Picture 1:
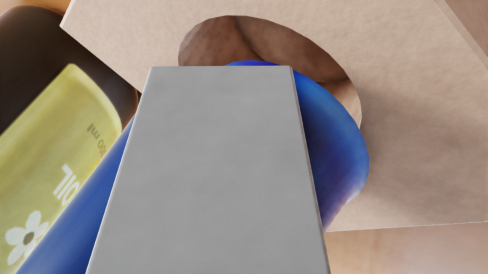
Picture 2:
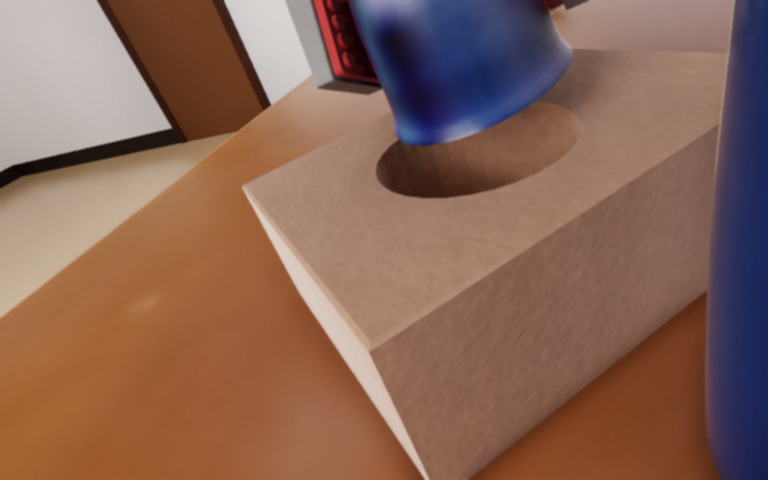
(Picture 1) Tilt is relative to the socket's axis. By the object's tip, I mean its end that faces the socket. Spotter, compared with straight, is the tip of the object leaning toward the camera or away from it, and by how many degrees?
Away from the camera, 7°
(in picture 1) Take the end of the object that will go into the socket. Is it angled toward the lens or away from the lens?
Away from the lens
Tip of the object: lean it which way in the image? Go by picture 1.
Left
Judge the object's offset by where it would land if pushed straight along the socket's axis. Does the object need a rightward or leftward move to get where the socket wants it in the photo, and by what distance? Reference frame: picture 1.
Leftward, 7.3 mm
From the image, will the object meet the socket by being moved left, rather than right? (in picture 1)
Yes
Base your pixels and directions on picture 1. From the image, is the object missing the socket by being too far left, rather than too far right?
No
